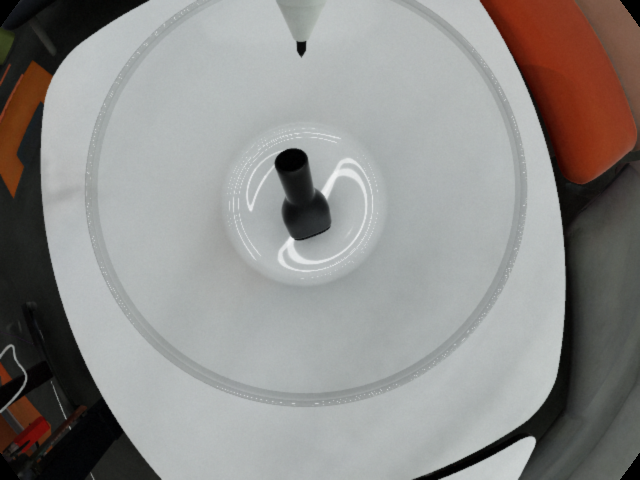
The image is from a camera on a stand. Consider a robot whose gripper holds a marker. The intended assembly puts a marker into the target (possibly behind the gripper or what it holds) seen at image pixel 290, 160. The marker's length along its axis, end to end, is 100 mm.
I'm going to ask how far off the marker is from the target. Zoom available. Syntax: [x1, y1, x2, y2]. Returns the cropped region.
[180, 0, 490, 310]
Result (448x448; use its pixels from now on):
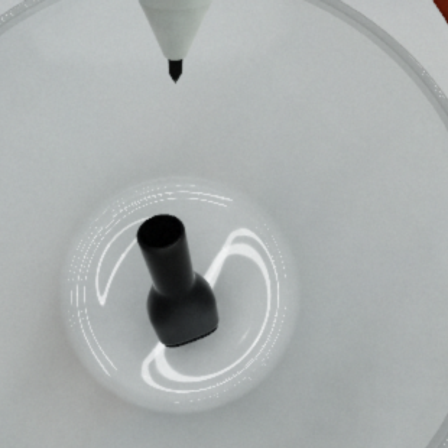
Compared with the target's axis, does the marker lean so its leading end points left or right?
Left
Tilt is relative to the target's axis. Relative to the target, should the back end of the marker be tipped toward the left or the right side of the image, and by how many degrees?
Toward the left side, 7 degrees
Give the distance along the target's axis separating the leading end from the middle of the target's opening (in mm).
33.8 mm
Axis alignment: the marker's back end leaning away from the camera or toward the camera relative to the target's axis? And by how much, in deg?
Toward, 11 degrees
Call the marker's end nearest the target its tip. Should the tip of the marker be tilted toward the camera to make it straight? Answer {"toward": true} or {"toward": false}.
{"toward": true}
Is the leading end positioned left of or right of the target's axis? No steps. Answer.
Right
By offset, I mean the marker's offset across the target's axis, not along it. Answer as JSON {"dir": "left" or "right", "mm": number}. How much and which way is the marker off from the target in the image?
{"dir": "right", "mm": 8.0}
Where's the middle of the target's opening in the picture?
(160, 231)
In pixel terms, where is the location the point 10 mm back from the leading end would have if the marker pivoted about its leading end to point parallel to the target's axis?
(163, 19)
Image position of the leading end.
(175, 83)
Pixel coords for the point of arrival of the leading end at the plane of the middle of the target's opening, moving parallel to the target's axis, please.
(201, 235)
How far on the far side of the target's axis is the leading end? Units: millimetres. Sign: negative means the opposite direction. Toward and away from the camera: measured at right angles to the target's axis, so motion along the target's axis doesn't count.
-3.6
